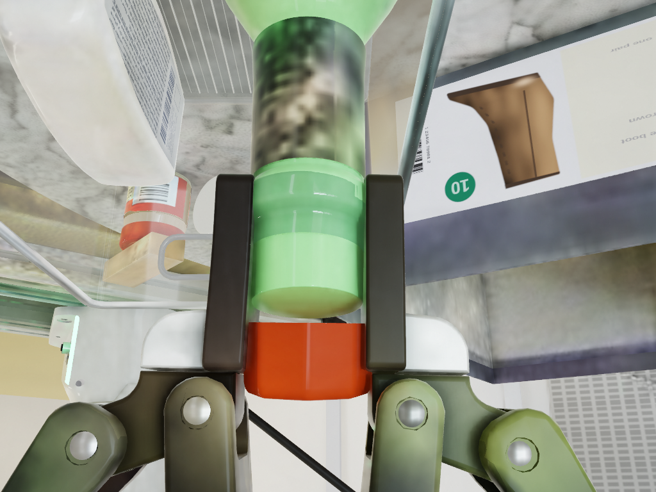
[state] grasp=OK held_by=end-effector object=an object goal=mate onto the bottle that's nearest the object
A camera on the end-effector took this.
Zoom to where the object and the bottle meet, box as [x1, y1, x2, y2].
[180, 230, 390, 440]
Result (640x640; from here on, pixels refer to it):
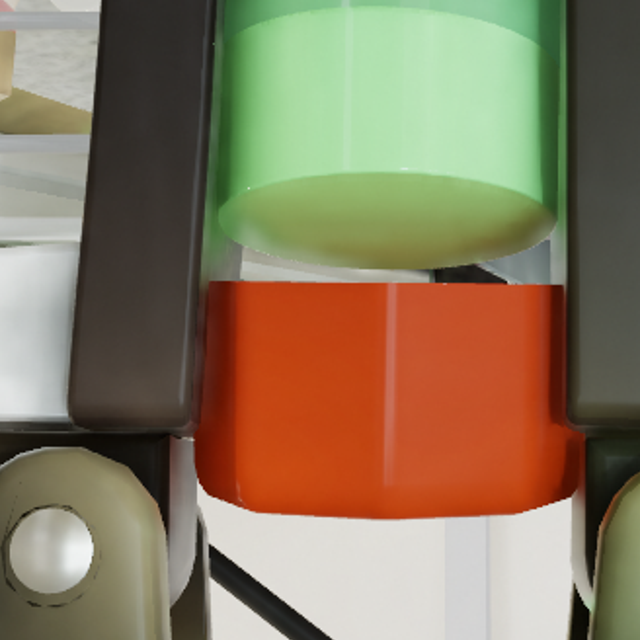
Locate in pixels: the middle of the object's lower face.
(391, 281)
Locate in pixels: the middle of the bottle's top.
(386, 225)
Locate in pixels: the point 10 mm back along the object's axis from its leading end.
(389, 442)
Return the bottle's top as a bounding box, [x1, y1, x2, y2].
[214, 171, 555, 271]
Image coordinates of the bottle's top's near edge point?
(386, 171)
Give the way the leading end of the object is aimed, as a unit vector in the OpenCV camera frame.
[0.01, -0.99, 0.12]
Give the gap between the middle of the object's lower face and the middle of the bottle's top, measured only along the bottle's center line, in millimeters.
3.6
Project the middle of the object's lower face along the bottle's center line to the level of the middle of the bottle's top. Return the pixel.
(392, 226)
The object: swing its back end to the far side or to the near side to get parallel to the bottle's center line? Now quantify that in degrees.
14.8° to the near side
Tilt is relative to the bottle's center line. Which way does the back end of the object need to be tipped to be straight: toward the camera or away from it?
The back end needs to be tipped toward the camera.
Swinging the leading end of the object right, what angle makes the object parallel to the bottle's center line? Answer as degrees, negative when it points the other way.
0.0
